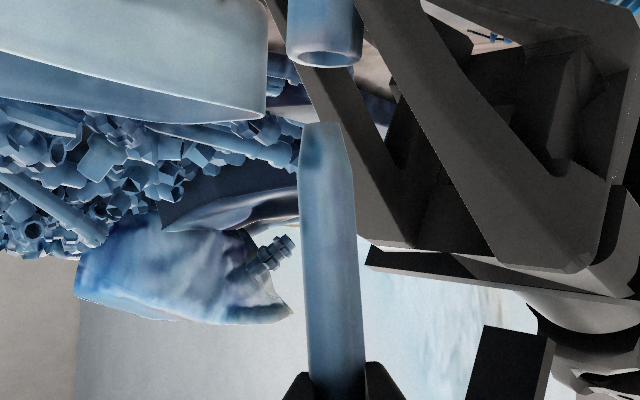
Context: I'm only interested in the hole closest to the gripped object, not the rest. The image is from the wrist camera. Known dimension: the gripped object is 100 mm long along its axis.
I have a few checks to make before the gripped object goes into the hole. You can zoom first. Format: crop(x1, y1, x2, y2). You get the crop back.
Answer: crop(170, 0, 550, 380)
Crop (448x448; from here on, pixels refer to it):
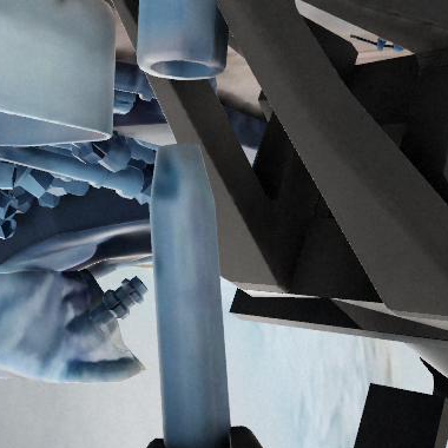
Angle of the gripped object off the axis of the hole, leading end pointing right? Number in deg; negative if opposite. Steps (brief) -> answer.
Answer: Leading end at (177, 146)
30 mm back along its center line: (190, 336)
If it were straight, that would be at (168, 337)
The difference has a component of 22.2 px right
At about 6.38 px/mm, that's 22.2 / 6.38 = 3.5 mm
Its back end leans asin(3.5 / 30) = 7° that way, so its leading end points left
Answer: -7
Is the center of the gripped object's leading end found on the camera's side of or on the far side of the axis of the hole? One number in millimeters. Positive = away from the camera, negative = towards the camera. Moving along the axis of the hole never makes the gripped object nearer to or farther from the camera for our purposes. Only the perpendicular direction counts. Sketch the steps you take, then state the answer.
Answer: Leading end at (177, 146), hole at (181, 68)
Gap along the axis ≈ 14.5 mm
Pushed straight in, it lands at (182, 55)
Its miss has a component of 13.2 px towards the camera
Scale that way ≈ 1.69 px/mm
Offset = 13.2 / 1.69 = 7.8 mm
Answer: -7.8
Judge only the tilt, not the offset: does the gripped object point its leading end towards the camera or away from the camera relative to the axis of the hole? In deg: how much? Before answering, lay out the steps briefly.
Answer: Leading end at (177, 146)
30 mm back along its center line: (190, 336)
If it were straight, that would be at (168, 337)
The difference has a component of 0.2 px away from the camera
At about 0.76 px/mm, that's 0.2 / 0.76 = 0.3 mm
Its back end leans asin(0.3 / 30) = 1° that way, so its leading end points towards the camera
Answer: 1 degree towards
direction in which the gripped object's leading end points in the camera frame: [-0.07, -1.00, 0.02]
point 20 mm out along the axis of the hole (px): (175, 186)
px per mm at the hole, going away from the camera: 1.6
